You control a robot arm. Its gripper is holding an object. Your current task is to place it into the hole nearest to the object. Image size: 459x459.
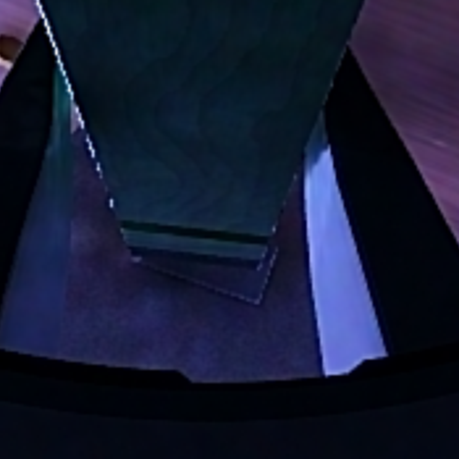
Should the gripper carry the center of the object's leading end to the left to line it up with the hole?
no
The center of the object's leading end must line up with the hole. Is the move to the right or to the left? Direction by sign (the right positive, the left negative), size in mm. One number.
+2
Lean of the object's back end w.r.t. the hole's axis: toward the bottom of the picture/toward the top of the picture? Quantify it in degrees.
3 degrees down
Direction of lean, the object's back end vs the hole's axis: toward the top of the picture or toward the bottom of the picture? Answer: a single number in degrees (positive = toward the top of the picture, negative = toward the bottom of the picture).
-3
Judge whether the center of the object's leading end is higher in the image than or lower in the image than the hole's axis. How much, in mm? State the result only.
4 mm higher
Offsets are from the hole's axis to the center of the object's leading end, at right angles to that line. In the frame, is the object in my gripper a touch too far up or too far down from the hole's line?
up
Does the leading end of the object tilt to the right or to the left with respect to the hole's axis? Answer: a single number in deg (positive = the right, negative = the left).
0
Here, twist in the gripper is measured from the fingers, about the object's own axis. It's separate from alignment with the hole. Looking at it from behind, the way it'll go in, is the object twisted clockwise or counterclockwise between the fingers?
clockwise
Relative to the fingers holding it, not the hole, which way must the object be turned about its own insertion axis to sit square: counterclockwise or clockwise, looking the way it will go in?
Counterclockwise
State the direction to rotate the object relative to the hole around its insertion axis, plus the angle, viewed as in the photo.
clockwise, 13°
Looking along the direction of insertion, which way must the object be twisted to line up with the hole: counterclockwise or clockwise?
clockwise
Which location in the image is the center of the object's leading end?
(197, 235)
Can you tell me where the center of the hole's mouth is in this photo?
(204, 254)
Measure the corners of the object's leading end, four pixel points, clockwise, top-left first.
(136, 201), (264, 216), (258, 270), (129, 255)
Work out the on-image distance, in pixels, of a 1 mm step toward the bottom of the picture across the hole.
4.5
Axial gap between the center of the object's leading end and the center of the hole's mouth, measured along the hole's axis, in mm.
Hard to tell when looking along the axis: about 0 to 14 mm. A side view would help.
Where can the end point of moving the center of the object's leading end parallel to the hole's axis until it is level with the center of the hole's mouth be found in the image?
(197, 237)
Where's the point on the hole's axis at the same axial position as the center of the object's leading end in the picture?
(204, 252)
